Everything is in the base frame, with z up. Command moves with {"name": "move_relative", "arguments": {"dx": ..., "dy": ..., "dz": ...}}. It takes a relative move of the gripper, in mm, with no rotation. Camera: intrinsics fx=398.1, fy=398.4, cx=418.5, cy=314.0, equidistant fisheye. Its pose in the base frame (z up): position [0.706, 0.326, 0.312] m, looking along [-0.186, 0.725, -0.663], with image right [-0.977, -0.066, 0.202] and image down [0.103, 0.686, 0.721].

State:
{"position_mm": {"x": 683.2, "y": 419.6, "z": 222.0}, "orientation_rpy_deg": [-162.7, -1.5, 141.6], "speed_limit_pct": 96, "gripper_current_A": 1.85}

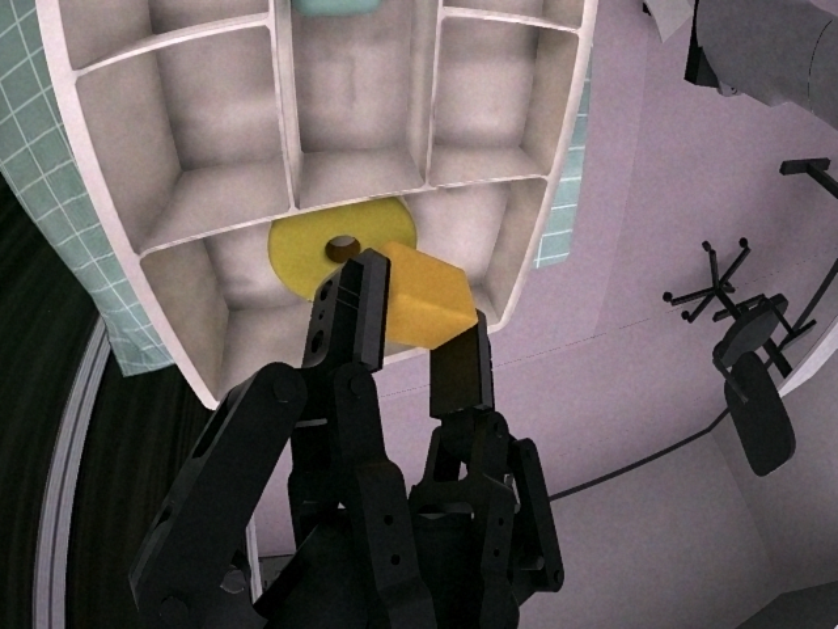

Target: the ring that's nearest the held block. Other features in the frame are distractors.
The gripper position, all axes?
{"x": 683.2, "y": 419.6, "z": 222.0}
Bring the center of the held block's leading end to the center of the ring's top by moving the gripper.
{"name": "move_relative", "arguments": {"dx": 21.2, "dy": 14.8, "dz": -32.9}}
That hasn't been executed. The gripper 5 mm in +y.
{"name": "move_relative", "arguments": {"dx": 0.0, "dy": 5.0, "dz": 0.0}}
